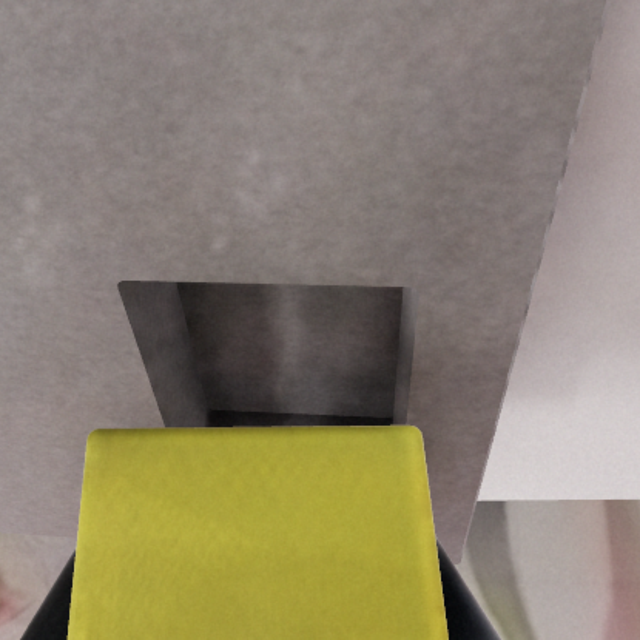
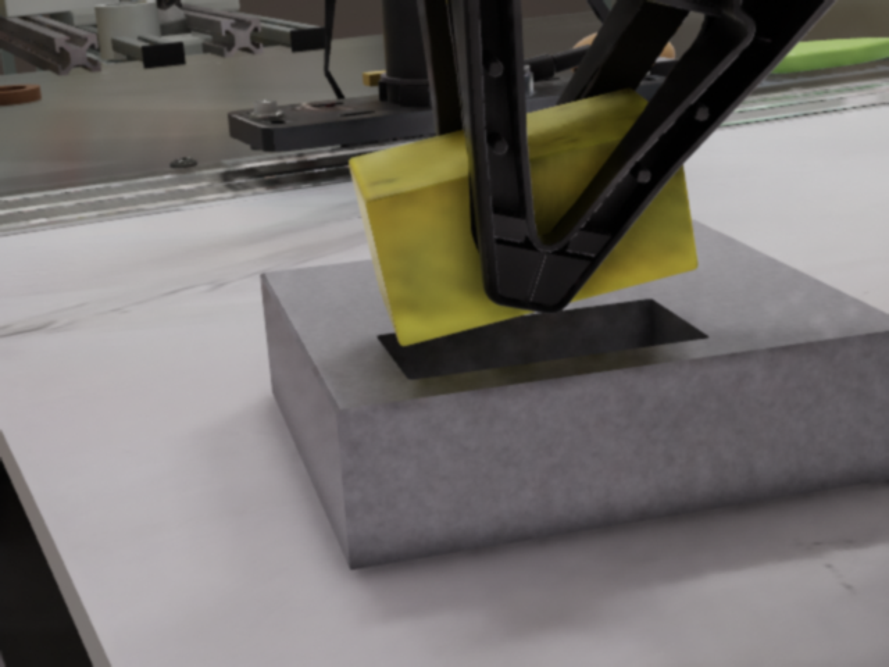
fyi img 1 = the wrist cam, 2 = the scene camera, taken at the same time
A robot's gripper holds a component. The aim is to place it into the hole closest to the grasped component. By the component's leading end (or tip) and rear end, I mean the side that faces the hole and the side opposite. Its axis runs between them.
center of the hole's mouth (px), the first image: (281, 425)
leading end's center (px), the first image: (254, 503)
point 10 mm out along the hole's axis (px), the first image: (275, 503)
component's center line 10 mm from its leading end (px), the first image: (256, 597)
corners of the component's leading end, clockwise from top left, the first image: (85, 425), (423, 421), (357, 551), (153, 552)
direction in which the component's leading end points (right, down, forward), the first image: [0.00, -0.83, 0.55]
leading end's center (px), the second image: (533, 282)
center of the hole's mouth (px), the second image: (538, 336)
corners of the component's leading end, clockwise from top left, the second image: (379, 293), (653, 221), (700, 270), (400, 349)
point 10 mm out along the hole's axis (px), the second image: (536, 286)
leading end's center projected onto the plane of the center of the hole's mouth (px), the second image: (536, 333)
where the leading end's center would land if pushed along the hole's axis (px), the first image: (262, 422)
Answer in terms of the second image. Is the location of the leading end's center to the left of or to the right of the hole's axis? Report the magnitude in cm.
left, 0.04 cm
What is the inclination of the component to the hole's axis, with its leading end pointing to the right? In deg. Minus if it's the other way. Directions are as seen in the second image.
8
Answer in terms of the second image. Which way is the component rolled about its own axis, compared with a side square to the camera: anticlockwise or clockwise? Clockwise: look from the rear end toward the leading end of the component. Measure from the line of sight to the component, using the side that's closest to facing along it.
anticlockwise
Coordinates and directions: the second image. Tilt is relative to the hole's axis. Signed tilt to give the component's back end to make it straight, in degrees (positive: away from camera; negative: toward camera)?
+8°
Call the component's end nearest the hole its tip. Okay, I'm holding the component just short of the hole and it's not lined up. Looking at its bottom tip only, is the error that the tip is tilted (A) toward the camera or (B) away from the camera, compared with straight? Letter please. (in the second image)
B
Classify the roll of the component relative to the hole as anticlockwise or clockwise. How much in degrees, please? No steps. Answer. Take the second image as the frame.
clockwise, 5°
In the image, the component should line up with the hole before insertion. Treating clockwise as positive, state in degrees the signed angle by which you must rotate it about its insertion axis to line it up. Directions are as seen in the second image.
-5°
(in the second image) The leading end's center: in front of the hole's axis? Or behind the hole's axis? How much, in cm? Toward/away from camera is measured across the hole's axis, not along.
behind, 0.24 cm
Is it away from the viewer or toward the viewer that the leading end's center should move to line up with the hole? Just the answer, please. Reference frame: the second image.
toward
